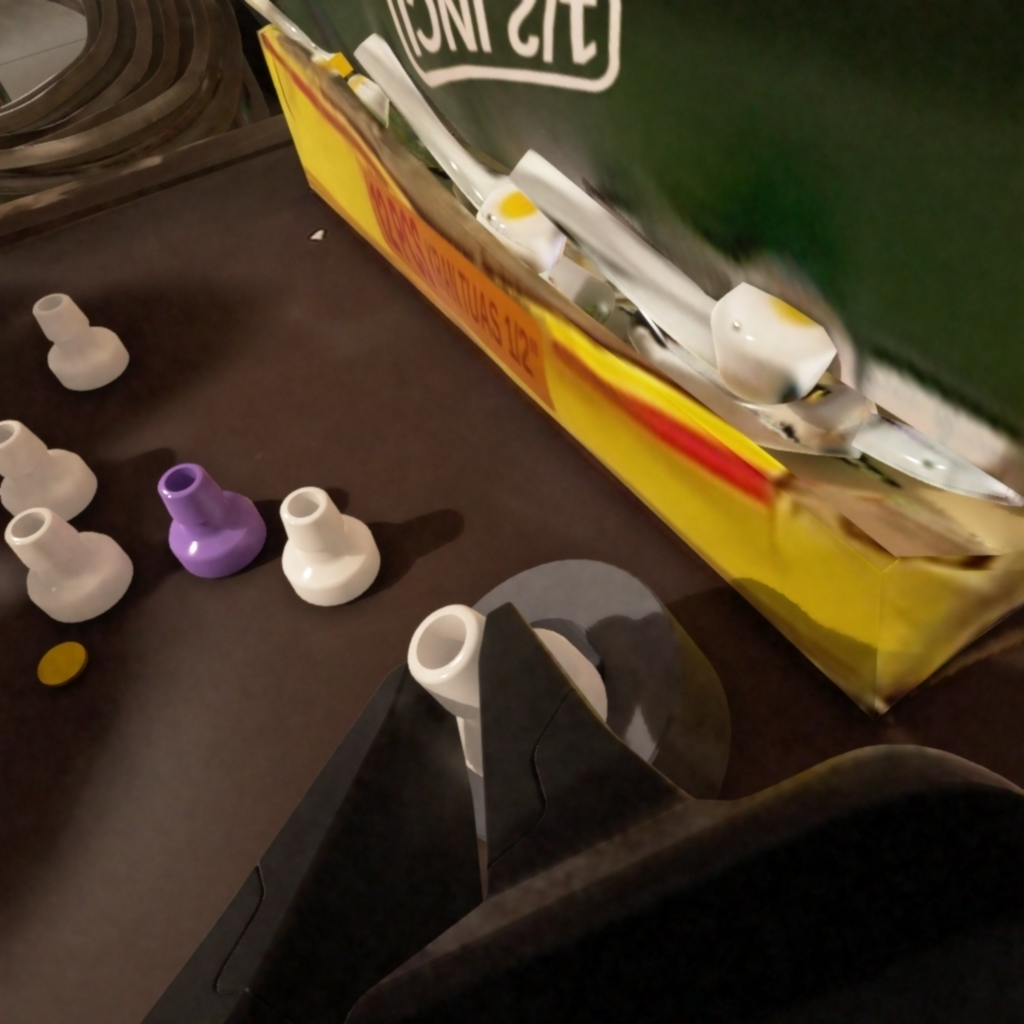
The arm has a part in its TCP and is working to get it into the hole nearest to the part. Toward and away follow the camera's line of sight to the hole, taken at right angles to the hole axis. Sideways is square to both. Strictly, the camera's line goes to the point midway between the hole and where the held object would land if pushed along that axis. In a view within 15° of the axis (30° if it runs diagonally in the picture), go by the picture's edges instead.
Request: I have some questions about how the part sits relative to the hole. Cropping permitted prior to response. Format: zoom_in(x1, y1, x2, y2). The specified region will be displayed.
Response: zoom_in(340, 480, 810, 950)
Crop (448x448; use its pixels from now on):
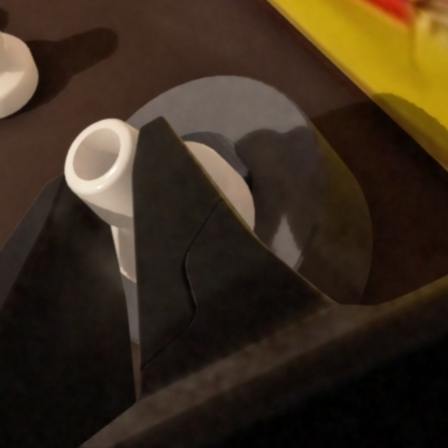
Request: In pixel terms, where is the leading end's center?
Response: (190, 227)
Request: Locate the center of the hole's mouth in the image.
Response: (186, 195)
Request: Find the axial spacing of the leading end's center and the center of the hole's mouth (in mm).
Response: 3 mm
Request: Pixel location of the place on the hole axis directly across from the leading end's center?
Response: (178, 188)
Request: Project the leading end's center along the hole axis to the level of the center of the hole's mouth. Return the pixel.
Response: (198, 234)
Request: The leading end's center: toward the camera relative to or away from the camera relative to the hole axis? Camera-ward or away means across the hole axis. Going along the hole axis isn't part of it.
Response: Toward
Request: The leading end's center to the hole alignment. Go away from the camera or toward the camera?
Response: Away
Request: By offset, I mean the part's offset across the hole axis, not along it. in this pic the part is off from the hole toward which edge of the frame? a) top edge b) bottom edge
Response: b
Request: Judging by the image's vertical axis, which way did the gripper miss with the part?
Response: Down
